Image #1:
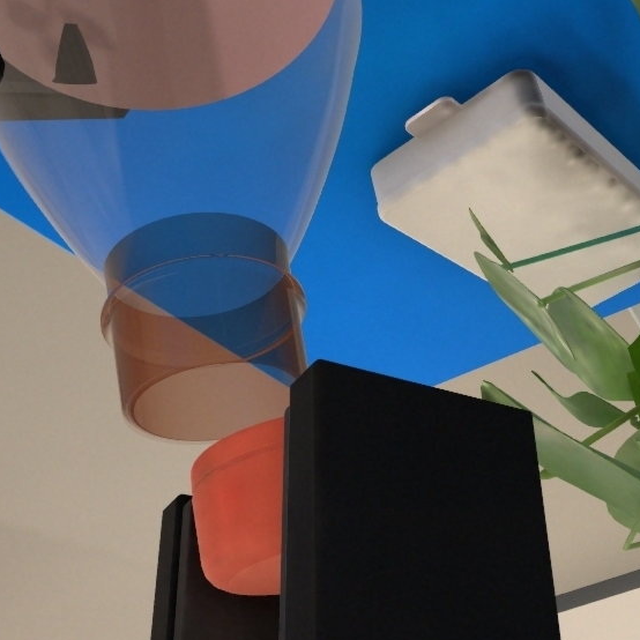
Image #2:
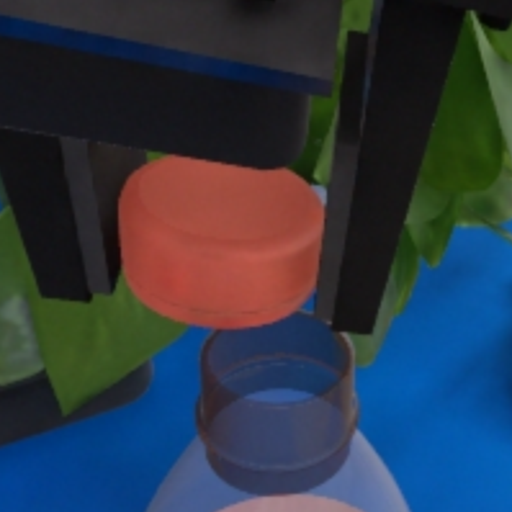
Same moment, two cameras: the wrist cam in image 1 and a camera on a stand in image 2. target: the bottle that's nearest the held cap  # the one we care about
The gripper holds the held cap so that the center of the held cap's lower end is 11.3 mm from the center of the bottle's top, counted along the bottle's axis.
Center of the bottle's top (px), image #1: [218, 404]
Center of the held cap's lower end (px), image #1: [307, 452]
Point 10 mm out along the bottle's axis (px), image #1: [228, 472]
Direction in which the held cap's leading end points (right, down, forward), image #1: [-0.22, -0.91, 0.36]
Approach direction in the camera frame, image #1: [-0.21, -0.88, 0.43]
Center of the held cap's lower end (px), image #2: [224, 272]
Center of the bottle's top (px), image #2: [279, 354]
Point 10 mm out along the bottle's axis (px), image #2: [279, 309]
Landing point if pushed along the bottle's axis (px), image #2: [227, 323]
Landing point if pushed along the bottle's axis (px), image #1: [293, 374]
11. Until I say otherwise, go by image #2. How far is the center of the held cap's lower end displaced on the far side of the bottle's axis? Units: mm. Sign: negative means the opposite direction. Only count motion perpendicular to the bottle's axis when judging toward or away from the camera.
8
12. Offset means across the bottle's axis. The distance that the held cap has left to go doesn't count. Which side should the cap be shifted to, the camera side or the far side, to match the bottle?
The camera side, 8 mm.
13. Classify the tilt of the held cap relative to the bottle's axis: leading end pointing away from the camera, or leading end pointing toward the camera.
Toward
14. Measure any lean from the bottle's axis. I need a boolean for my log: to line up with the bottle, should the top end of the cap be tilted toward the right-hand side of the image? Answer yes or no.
no
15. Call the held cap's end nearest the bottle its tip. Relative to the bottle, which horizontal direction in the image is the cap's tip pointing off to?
Left
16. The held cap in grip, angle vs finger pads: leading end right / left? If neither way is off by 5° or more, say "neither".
neither
